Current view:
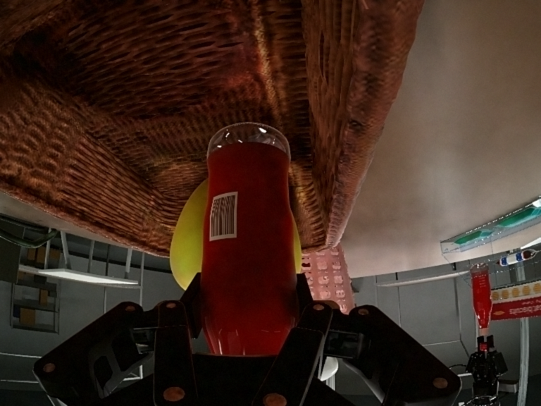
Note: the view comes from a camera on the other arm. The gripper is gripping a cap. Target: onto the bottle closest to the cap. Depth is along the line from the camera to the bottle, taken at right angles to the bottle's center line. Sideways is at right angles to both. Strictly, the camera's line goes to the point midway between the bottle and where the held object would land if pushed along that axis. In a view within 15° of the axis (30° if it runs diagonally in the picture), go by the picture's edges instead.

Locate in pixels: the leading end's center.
(485, 342)
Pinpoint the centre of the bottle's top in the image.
(484, 334)
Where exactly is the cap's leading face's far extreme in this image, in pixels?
(485, 341)
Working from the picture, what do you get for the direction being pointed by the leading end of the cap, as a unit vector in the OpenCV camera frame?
[0.02, -0.92, 0.38]
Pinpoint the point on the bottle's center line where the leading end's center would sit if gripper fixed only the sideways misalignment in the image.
(484, 343)
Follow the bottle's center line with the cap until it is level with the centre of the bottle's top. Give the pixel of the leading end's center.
(485, 334)
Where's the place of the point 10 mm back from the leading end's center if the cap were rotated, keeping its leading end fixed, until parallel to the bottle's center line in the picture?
(485, 346)
